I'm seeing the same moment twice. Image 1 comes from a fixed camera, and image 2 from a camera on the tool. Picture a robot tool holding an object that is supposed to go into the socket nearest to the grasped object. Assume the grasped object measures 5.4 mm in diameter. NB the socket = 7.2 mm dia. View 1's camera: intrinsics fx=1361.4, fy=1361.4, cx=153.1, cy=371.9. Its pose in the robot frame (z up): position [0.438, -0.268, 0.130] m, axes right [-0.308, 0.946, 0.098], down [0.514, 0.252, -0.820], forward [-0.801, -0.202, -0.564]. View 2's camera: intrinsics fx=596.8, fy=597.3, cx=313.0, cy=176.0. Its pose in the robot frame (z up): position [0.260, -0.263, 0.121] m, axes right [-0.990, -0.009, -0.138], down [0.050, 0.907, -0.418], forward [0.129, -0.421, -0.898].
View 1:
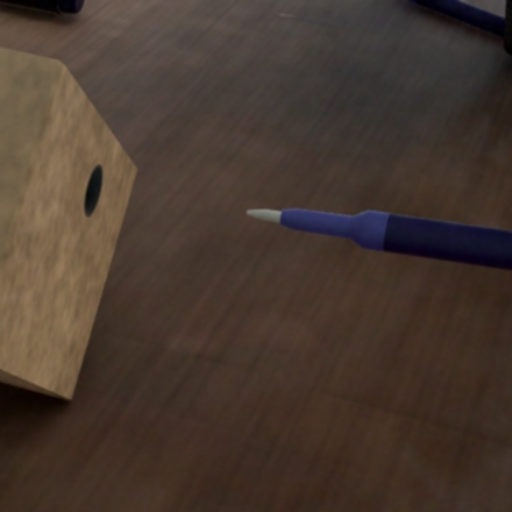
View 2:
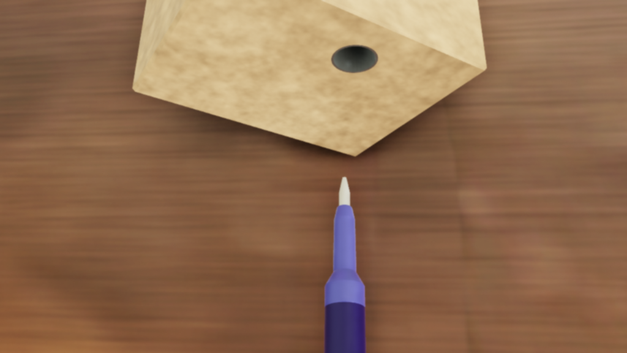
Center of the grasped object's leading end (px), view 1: (247, 212)
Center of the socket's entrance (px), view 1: (93, 190)
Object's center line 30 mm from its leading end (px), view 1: (459, 243)
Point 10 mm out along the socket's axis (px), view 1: (157, 206)
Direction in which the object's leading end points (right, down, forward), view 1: [-0.95, -0.17, 0.26]
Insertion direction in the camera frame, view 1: [-0.95, -0.25, 0.20]
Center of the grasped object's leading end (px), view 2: (344, 177)
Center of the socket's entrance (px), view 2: (354, 59)
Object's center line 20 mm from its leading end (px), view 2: (344, 308)
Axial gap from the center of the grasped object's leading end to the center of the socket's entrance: 24 mm
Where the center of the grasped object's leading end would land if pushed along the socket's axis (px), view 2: (342, 48)
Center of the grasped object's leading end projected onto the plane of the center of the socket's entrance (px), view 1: (91, 175)
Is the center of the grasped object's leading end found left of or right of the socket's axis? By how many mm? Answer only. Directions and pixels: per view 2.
Left, 2 mm
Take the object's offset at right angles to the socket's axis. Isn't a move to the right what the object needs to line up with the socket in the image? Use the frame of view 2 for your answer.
Yes
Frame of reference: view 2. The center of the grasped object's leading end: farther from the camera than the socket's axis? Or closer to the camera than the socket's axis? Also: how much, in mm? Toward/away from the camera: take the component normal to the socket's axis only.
Closer, 3 mm
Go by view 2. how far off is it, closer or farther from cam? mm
closer, 3 mm
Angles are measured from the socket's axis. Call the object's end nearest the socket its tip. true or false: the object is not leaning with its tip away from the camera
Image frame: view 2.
false
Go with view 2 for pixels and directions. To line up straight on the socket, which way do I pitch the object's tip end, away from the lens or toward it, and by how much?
Toward the lens, 6°
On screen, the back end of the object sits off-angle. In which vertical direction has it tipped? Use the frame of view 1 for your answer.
Up
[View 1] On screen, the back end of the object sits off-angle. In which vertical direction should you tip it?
Down
